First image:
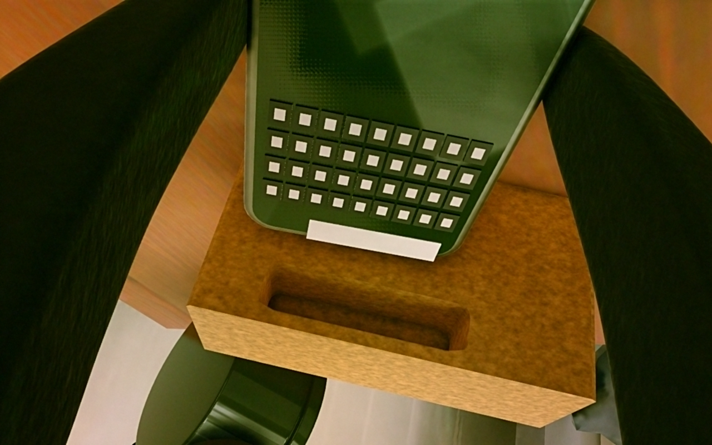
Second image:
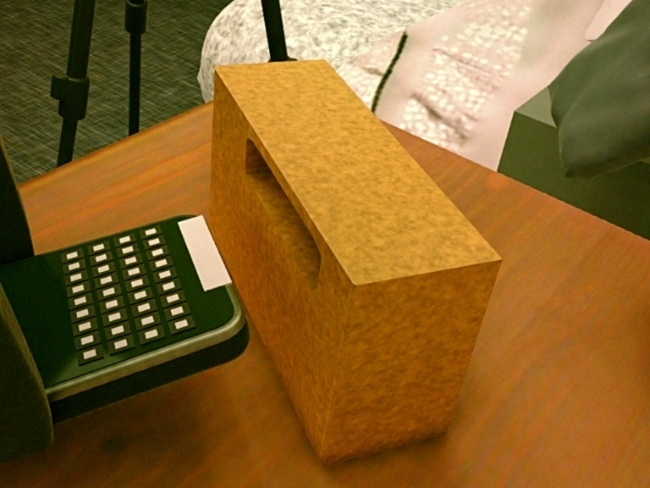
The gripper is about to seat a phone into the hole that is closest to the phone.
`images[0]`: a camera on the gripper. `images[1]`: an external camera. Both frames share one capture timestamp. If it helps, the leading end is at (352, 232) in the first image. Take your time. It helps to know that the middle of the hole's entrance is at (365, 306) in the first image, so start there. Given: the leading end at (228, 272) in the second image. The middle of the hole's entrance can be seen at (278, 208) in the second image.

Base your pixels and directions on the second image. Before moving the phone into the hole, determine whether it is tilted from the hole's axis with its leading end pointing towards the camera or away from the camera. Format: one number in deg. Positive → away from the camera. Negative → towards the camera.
-9
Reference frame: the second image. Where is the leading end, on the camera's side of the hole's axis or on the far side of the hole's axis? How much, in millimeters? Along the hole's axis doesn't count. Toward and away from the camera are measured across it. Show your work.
The second image: leading end at (228, 272), hole at (278, 208)
The first image: leading end at (352, 232), hole at (365, 306)
Let g be the gap along the axis, d the offset away from the second image's camera, and s the offset downward in the second image
s ≈ 14.8 mm
In the second image it looks 15.6 mm out along the axis: 0.95 g + 0.32 d - 0.01 s = 15.6
In the first image it looks -9.2 mm across the axis (right is positive): 0.71 d - 0.7 s = -9.2
Solving: g = 16.0 mm, d = 1.6 mm
So: Far side, 1.6 mm
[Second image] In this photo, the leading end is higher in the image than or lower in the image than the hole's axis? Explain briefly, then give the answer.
Leading end at (228, 272), hole at (278, 208)
Gap along the axis ≈ 16.0 mm
Pushed straight in, it lands at (284, 262)
Its miss has a component of 54.6 px down in the image
Scale that way ≈ 3.69 px/mm
Offset = 54.6 / 3.69 = 14.8 mm
So: Lower
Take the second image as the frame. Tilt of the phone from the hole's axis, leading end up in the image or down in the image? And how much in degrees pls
Up, 10°
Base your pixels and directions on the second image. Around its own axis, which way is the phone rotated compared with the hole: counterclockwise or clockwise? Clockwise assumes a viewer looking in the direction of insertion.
Counterclockwise
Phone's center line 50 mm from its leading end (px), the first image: (392, 64)
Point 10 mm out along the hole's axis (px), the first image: (370, 292)
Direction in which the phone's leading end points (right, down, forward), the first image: [-0.16, 0.67, 0.72]
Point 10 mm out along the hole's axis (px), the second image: (243, 213)
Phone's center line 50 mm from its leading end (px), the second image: (39, 336)
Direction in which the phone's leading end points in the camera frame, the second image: [0.92, -0.32, 0.21]
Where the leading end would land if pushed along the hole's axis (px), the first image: (347, 259)
